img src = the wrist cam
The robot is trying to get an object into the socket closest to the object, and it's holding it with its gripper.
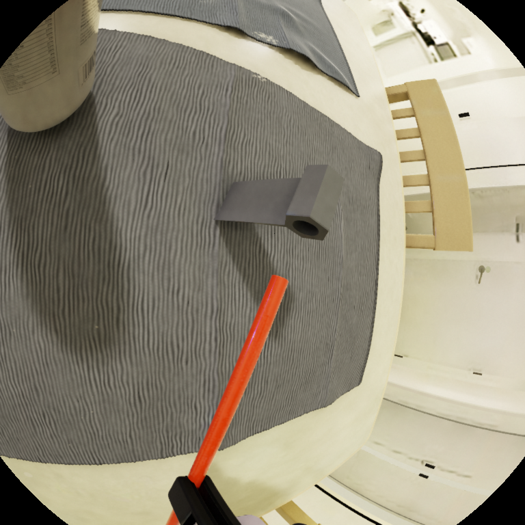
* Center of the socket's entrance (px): (305, 228)
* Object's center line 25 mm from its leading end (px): (257, 336)
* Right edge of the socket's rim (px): (318, 233)
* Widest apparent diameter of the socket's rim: 28 px
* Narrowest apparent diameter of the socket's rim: 12 px
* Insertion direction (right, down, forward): [0.38, -0.89, 0.24]
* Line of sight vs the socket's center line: 64°
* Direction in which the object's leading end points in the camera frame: [0.37, -0.90, 0.25]
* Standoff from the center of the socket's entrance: 26.9 mm
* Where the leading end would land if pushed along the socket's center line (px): (302, 223)
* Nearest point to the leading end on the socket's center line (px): (284, 282)
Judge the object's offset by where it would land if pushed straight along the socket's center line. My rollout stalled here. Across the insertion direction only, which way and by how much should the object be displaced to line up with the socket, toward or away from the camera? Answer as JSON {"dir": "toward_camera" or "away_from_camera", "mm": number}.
{"dir": "away_from_camera", "mm": 3.8}
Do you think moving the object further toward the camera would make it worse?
Yes
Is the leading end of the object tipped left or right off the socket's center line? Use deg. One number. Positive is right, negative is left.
-1
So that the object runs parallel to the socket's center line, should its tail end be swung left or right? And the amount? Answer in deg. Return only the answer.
1° left
